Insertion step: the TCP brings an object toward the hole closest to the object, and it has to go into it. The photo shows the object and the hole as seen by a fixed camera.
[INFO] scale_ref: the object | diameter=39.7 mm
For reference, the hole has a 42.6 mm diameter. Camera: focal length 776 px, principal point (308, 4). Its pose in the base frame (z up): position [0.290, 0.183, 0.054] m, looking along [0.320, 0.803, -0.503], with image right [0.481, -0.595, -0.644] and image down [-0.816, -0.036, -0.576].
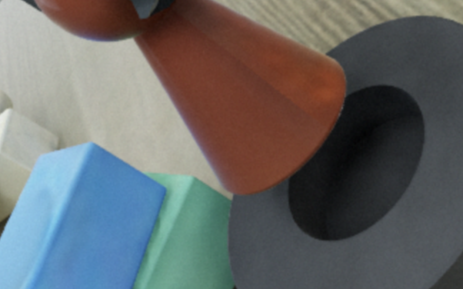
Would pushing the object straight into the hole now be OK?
No. Tilt the object's tail end 4.8 deg toward the bottom of the picture and 4.8 deg to the near side, pivoting on its leading end. Move the object 3.9 mm toward the top of the picture and 3.3 mm to the near side. Then guide it straight in.
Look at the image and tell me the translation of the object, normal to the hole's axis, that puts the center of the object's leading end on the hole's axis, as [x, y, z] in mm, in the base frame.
[3.1, -4.1, 0.0]
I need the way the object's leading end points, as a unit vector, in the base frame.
[-0.10, -0.06, -0.99]
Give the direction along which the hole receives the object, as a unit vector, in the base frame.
[0.00, 0.00, -1.00]
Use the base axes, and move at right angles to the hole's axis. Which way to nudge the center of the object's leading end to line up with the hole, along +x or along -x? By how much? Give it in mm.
+x, 3.1 mm
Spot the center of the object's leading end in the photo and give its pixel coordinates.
(282, 125)
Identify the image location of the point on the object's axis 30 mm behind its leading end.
(195, 45)
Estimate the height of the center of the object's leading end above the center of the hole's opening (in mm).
20.5 mm
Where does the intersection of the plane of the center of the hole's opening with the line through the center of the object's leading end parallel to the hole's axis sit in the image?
(336, 166)
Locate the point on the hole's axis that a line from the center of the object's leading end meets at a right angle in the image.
(299, 117)
